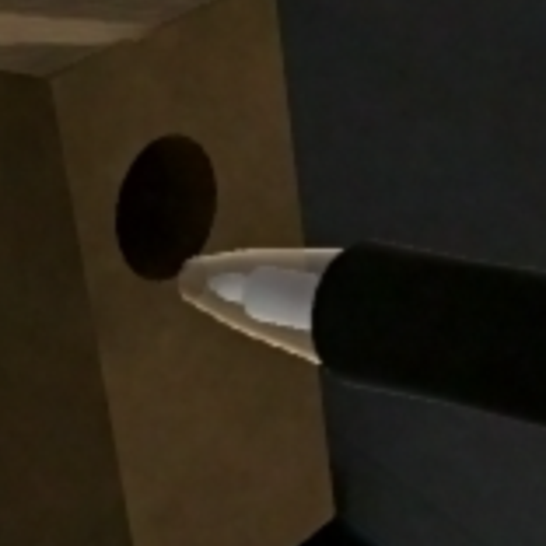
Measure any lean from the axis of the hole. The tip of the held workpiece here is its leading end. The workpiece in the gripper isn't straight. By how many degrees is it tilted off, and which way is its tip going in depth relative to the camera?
3°, tip away from the camera
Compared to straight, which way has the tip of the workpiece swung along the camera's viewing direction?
Away from the camera
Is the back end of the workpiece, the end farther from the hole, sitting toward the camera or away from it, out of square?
Toward the camera
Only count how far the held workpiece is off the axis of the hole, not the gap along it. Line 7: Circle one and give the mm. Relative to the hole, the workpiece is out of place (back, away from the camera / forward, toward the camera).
Forward, toward the camera, 2 mm
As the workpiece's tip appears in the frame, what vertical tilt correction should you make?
Tip tilted up
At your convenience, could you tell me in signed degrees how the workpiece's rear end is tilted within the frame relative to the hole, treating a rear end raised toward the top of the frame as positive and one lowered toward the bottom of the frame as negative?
+2°
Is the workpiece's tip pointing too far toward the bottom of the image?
Yes
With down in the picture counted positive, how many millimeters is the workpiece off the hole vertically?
5 mm
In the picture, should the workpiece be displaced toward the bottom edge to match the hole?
No
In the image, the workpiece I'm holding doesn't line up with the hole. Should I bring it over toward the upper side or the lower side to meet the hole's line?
upper
